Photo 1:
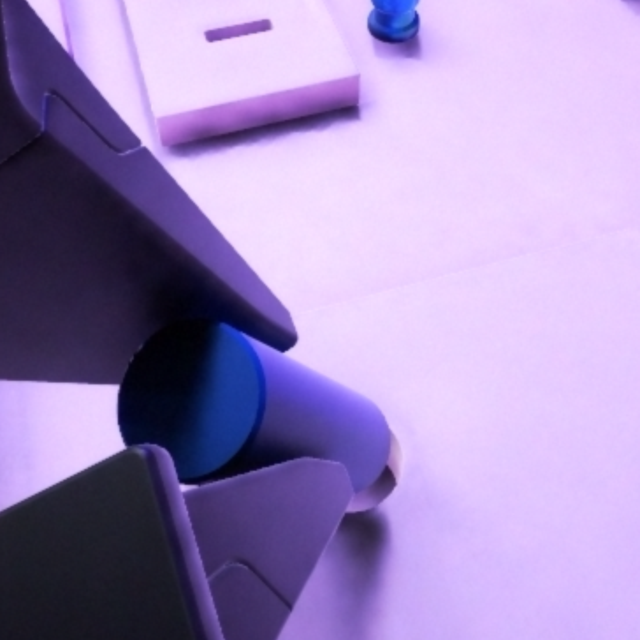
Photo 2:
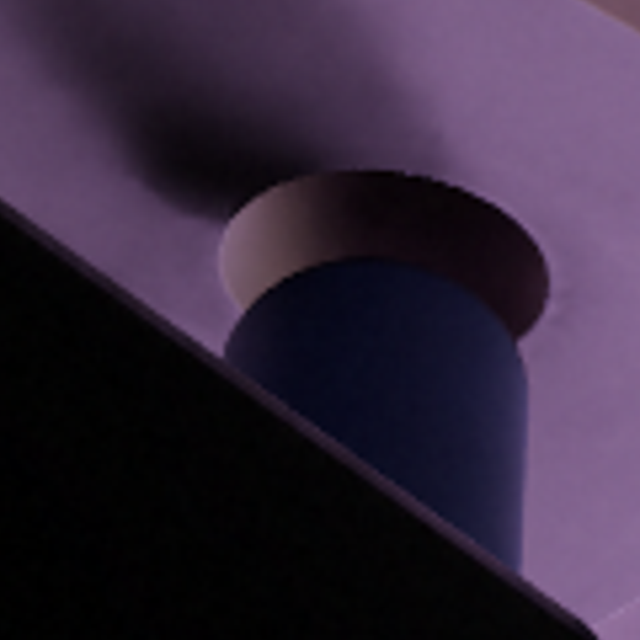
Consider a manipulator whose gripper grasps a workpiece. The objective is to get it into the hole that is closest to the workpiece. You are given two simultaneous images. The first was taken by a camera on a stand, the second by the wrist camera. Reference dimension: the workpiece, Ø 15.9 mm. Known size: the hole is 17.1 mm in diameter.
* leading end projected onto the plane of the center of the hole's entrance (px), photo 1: (340, 466)
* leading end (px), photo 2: (372, 392)
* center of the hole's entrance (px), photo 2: (383, 276)
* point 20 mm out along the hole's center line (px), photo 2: (342, 596)
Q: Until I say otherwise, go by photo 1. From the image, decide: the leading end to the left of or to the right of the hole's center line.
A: left
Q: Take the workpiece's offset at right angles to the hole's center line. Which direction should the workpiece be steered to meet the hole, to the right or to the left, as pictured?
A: It should be steered to the right.
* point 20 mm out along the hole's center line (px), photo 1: (349, 399)
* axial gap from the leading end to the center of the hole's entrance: 9 mm
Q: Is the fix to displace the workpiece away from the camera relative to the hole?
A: Yes
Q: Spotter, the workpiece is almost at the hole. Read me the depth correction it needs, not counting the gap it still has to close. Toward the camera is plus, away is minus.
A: -1 mm
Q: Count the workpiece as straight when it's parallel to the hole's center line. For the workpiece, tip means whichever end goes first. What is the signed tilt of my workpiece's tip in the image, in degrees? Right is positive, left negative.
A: 17°
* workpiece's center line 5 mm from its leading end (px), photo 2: (366, 440)
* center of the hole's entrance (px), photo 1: (349, 459)
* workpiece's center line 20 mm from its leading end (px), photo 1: (294, 429)
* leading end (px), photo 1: (340, 442)
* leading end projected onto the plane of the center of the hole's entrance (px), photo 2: (390, 255)
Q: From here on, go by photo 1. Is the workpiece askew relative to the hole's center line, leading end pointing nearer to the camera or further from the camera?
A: further
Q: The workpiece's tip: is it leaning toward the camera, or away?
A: away
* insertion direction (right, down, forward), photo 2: [0.13, -0.82, 0.56]
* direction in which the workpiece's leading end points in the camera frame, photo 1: [0.31, 0.25, 0.92]
